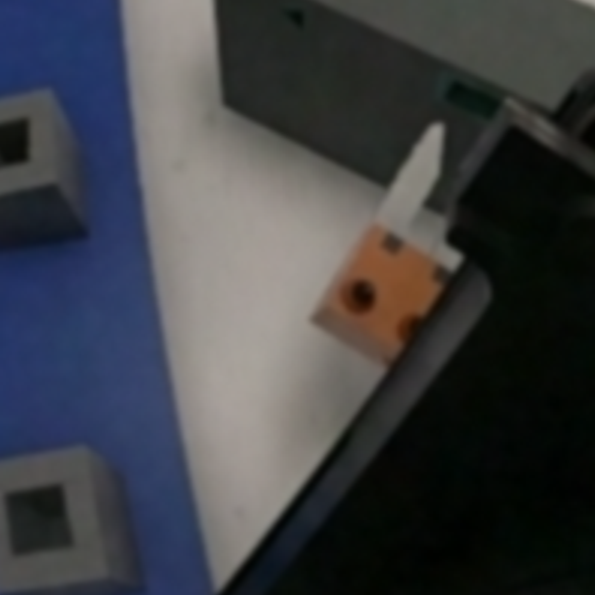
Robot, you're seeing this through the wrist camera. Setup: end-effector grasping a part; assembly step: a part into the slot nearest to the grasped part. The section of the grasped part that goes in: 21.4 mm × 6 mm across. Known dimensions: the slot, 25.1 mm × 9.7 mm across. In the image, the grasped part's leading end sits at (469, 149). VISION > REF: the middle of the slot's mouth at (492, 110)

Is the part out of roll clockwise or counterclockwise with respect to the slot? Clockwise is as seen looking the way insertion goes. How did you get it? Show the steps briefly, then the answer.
Across its leading end, its midline runs from (433, 125) to (506, 173)
Matched to the slot, that would run from (430, 130) to (509, 168)
So it's rolled about 16° clockwise
Answer: clockwise

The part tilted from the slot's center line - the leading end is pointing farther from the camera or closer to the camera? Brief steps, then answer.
If it were straight, the part would be seen about 57° from end-on
It's seen about 62° from end-on
Its rear end leans 62 - 57 = 5° farther from the camera, so its leading end points closer to the camera
Answer: closer

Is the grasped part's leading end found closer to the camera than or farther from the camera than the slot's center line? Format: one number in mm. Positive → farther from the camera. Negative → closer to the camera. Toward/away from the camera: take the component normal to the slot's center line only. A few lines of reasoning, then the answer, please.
Leading end at (469, 149), slot at (492, 110)
Gap along the axis ≈ 12.5 mm
Pushed straight in, it lands at (491, 111)
Its miss has a component of 1.3 px farther from the camera
Scale that way ≈ 2.52 px/mm
Offset = 1.3 / 2.52 = 0.5 mm
Answer: 0.5

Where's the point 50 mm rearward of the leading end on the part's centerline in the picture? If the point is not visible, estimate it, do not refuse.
(363, 336)
